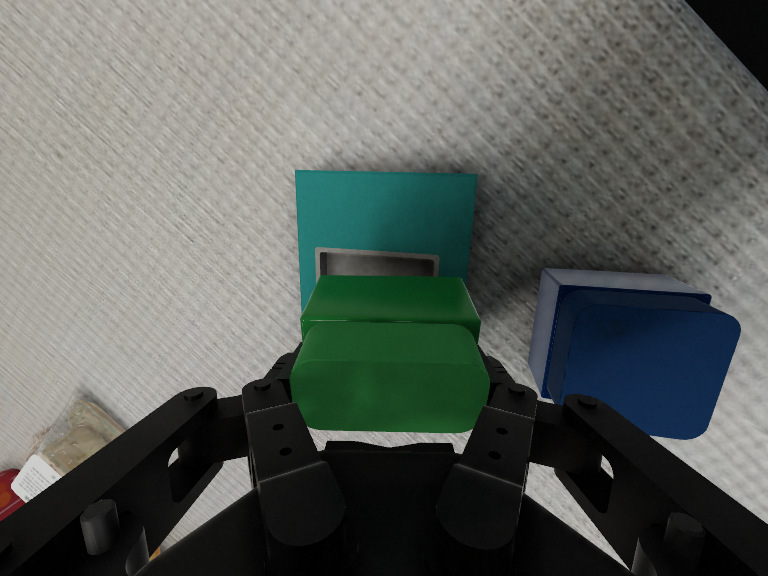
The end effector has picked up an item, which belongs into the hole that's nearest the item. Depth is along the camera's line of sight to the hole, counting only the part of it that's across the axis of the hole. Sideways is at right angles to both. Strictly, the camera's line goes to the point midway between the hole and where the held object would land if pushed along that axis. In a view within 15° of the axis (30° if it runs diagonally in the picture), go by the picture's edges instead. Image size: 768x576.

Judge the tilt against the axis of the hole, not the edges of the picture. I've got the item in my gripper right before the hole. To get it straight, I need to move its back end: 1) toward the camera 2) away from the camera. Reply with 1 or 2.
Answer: 1
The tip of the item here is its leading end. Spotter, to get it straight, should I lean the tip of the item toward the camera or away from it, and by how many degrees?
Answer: Away from the camera, 3°
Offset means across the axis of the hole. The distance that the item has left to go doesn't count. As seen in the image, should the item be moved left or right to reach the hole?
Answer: Left
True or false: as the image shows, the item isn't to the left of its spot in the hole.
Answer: True
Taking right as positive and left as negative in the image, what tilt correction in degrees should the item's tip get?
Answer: 13°
